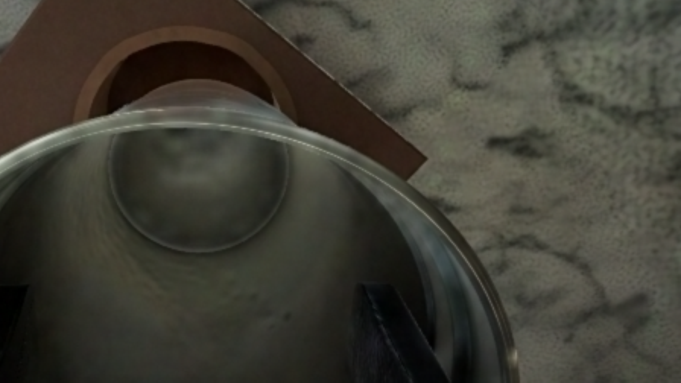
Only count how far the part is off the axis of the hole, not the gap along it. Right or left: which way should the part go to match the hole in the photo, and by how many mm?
Left, 7 mm

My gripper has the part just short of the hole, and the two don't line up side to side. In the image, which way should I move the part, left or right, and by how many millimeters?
Left, 7 mm

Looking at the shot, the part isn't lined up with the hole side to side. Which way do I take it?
Left

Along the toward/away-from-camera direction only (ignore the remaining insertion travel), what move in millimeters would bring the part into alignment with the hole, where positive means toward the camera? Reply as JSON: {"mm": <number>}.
{"mm": 5}

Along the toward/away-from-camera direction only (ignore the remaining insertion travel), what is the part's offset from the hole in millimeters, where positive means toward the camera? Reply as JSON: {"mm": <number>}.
{"mm": -5}

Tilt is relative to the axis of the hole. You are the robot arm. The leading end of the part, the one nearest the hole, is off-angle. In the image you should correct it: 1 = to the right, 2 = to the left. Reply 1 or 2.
1
